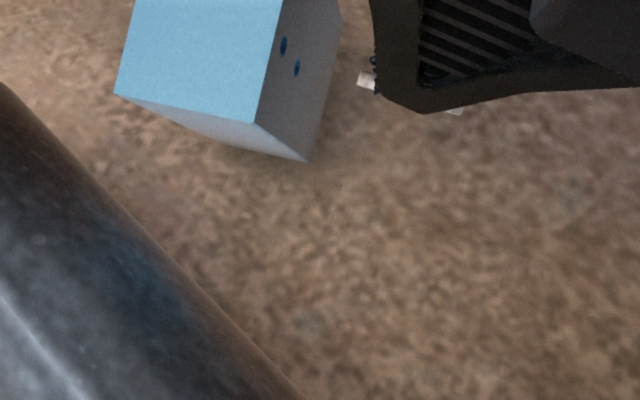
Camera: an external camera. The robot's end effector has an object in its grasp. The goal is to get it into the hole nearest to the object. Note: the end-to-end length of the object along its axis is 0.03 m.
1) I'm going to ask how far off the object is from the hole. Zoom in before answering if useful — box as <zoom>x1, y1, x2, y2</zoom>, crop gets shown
<zoom>260, 0, 400, 140</zoom>
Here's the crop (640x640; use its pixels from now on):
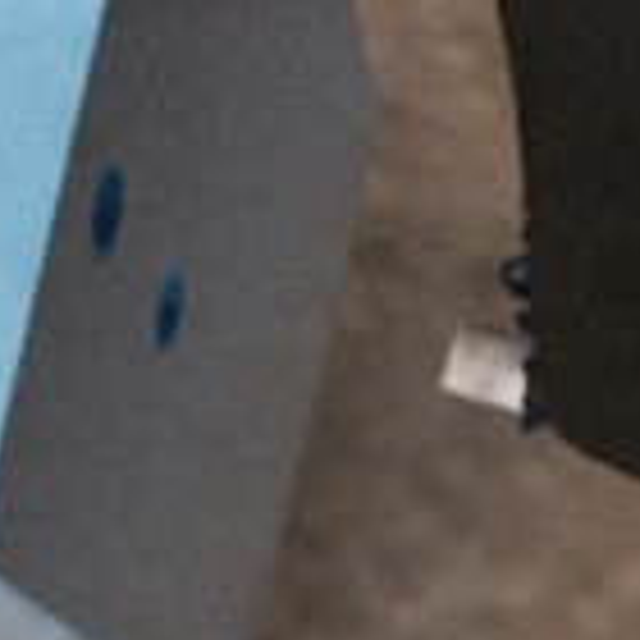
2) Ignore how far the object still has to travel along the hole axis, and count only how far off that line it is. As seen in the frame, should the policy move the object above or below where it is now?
Below
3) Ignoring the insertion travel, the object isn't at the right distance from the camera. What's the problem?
It's too far from the camera.
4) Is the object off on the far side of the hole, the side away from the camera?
Yes
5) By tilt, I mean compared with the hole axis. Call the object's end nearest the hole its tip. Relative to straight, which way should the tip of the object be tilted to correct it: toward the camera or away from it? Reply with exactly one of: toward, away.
away
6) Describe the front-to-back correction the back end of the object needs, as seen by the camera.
Leaning toward the camera
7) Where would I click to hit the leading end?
(448, 351)
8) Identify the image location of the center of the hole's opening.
(170, 310)
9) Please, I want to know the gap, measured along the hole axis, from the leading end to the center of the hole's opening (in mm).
17
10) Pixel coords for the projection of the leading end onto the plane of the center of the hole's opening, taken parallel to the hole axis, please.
(180, 298)
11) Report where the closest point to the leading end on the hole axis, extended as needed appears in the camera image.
(441, 363)
